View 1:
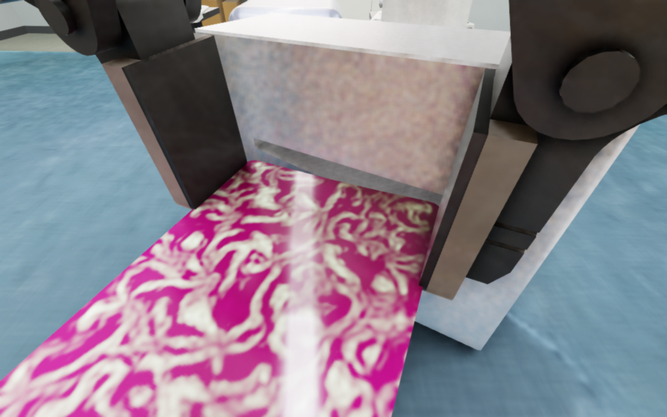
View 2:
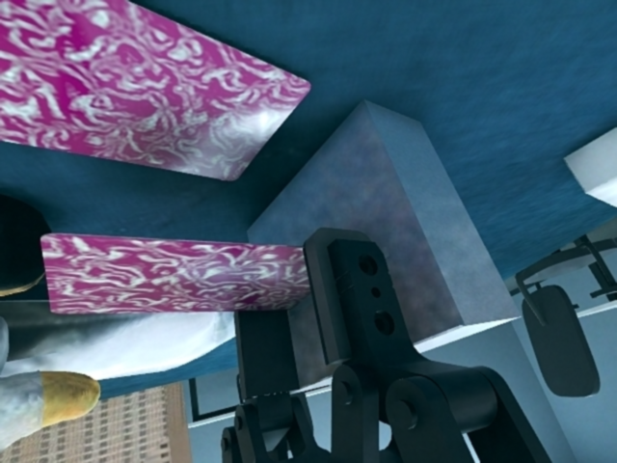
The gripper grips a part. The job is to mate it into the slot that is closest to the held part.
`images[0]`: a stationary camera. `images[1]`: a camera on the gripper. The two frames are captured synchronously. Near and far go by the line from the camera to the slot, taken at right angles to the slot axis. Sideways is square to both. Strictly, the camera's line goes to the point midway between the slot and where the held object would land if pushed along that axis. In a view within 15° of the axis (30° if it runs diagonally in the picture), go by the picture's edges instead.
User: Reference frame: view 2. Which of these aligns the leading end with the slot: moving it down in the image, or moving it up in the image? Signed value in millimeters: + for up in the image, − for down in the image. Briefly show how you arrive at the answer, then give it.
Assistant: Leading end at (323, 283), slot at (330, 283)
Gap along the axis ≈ 3.3 mm
Pushed straight in, it lands at (330, 283)
Its miss has a component of 0.3 px down in the image
Scale that way ≈ 2.57 px/mm
Offset = 0.3 / 2.57 = 0.1 mm
Final answer: 0.1

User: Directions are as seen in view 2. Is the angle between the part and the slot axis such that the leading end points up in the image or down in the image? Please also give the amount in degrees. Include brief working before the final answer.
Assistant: Leading end at (323, 283)
50 mm back along its center line: (191, 282)
If it were straight, that would be at (197, 286)
The difference has a component of 4.9 px up in the image
At about 3.24 px/mm, that's 4.9 / 3.24 = 1.5 mm
Its back end leans asin(1.5 / 50) = 2° that way, so its leading end points down in the image
Final answer: 2° down

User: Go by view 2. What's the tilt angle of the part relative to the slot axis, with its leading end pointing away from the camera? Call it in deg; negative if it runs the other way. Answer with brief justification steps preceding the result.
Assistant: If it were straight, the part would be seen about 50° from end-on
It's seen about 57° from end-on
Its back end leans 57 - 50 = 7° away from the camera, so its leading end points toward the camera
Final answer: -7
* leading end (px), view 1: (336, 180)
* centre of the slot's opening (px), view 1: (341, 174)
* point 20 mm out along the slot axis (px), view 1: (302, 215)
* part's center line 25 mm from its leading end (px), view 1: (291, 246)
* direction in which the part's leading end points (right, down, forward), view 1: [0.40, -0.65, 0.65]
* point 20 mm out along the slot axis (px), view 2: (287, 284)
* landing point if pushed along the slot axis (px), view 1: (341, 174)

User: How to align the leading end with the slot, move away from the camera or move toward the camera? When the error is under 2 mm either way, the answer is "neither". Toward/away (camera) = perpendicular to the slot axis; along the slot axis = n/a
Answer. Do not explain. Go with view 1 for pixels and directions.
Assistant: neither

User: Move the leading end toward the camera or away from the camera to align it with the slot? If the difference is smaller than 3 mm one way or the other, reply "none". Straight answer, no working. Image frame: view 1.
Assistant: none
